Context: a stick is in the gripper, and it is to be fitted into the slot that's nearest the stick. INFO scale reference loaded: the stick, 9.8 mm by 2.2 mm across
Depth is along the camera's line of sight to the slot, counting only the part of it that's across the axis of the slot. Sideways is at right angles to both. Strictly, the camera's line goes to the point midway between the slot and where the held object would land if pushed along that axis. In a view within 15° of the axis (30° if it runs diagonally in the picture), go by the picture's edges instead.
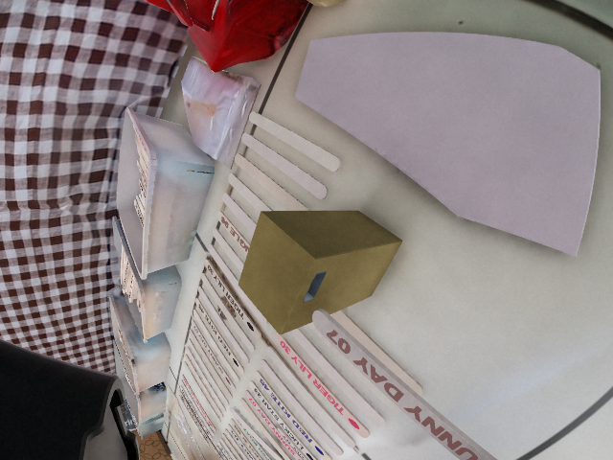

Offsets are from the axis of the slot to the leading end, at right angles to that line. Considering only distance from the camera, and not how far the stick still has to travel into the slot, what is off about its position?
It is too far from the camera

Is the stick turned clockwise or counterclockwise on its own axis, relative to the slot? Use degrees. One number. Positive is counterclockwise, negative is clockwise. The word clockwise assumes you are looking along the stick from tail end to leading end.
12

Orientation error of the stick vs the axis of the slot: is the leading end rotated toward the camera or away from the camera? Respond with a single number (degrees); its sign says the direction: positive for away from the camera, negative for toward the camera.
4

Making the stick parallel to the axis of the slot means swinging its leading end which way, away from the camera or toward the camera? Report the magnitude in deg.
4° toward
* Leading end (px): (314, 313)
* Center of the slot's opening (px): (314, 287)
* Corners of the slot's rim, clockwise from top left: (315, 274), (326, 271), (313, 298), (302, 302)
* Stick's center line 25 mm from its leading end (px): (360, 357)
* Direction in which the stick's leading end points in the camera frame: [-0.62, -0.48, 0.62]
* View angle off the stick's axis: 64°
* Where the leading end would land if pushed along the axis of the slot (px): (302, 301)
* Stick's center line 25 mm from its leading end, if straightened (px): (360, 358)
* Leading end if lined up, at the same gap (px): (326, 298)
